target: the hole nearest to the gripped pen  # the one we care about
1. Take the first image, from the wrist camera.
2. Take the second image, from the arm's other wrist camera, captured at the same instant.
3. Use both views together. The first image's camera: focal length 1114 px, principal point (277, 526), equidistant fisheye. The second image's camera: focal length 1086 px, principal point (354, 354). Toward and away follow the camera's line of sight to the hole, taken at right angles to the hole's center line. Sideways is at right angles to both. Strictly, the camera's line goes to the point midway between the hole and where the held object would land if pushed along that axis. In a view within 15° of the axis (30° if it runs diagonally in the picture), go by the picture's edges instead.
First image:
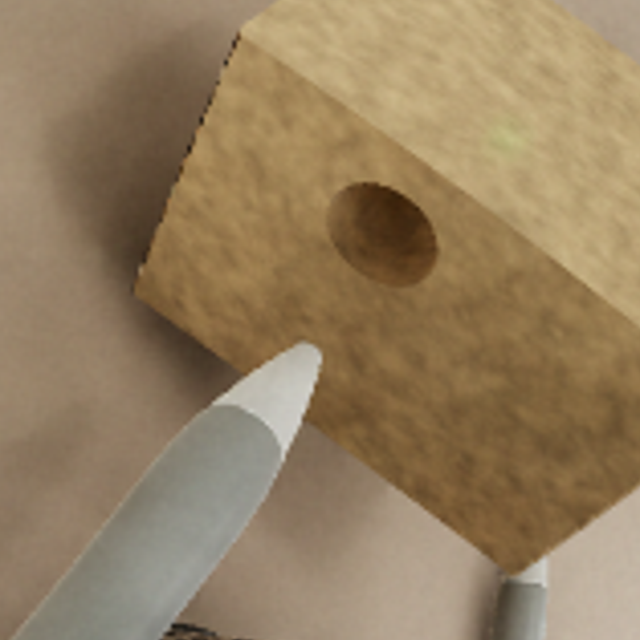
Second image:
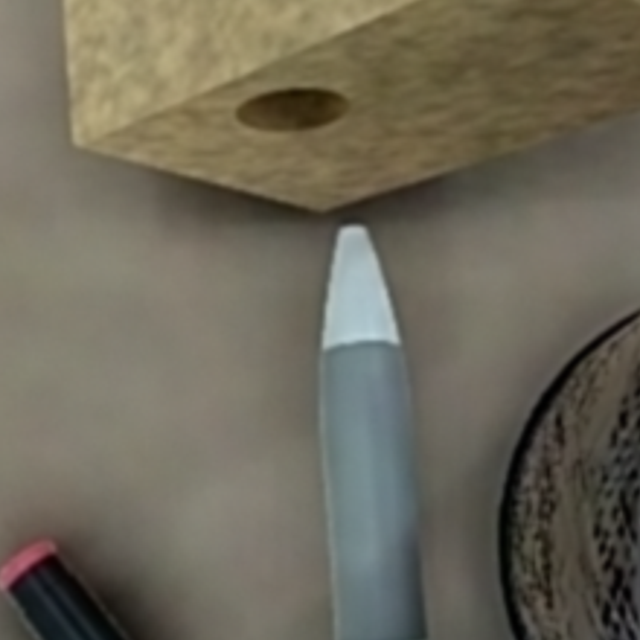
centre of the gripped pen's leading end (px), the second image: (352, 229)
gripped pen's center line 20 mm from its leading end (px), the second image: (363, 386)

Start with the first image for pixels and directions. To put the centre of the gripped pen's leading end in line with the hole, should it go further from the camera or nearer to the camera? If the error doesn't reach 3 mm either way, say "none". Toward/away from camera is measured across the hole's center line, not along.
nearer

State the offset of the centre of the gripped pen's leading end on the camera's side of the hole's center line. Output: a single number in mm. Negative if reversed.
-7
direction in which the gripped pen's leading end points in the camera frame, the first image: [0.46, -0.67, 0.59]
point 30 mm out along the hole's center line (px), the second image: (317, 351)
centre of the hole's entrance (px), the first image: (381, 235)
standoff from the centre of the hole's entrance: 14 mm
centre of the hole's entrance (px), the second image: (292, 111)
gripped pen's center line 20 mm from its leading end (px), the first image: (219, 467)

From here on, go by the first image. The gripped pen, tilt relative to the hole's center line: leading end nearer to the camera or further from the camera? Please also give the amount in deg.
5° further

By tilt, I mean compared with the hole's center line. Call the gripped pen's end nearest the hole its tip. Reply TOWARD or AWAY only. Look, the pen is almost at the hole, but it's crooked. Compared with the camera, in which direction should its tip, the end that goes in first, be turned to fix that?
TOWARD
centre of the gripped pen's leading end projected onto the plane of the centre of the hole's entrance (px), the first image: (367, 282)
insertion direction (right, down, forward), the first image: [0.50, -0.69, 0.52]
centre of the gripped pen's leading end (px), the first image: (309, 353)
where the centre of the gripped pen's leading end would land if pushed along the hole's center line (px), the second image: (341, 121)
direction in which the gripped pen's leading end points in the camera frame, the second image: [-0.06, -0.97, 0.22]

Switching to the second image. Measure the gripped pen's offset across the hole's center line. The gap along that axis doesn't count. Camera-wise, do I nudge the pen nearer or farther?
nearer
